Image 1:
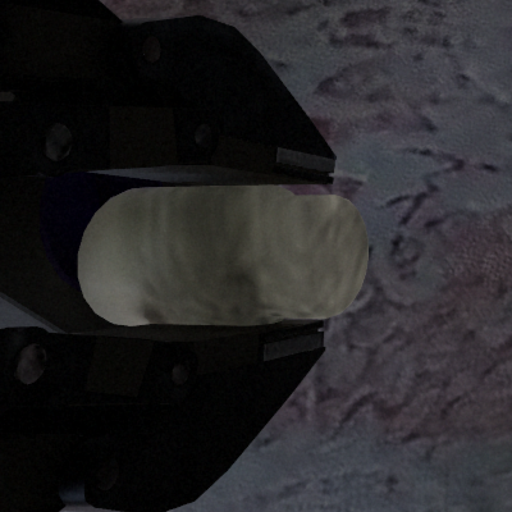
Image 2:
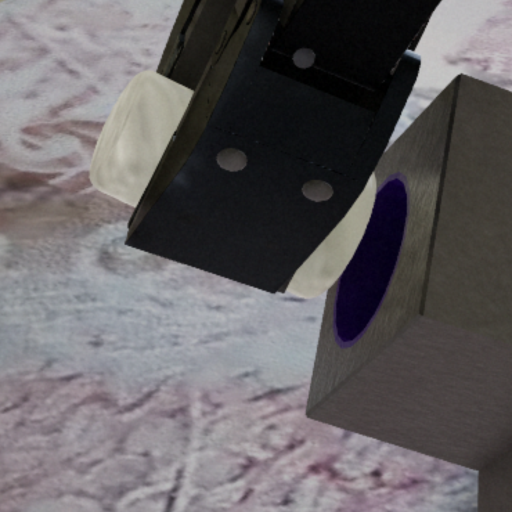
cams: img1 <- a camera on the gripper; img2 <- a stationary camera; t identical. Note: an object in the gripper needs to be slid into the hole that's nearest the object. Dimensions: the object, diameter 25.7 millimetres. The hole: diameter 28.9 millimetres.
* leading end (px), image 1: [132, 255]
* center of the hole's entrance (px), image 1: [108, 209]
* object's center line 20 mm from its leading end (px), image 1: [223, 255]
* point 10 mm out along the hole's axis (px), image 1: [157, 208]
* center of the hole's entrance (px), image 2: [370, 260]
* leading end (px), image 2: [342, 233]
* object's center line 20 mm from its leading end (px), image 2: [241, 185]
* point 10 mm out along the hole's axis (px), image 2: [316, 241]
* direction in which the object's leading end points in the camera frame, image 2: [0.86, 0.41, 0.31]
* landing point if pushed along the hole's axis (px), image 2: [362, 240]
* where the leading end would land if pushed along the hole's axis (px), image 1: [113, 256]

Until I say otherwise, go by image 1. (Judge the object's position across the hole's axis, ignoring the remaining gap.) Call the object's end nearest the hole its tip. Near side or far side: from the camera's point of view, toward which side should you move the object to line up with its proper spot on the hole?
Near side

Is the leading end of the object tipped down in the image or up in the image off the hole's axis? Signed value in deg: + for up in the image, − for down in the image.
1

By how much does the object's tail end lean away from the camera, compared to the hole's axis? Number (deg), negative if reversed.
-7

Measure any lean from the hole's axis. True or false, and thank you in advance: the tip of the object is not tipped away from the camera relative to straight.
False
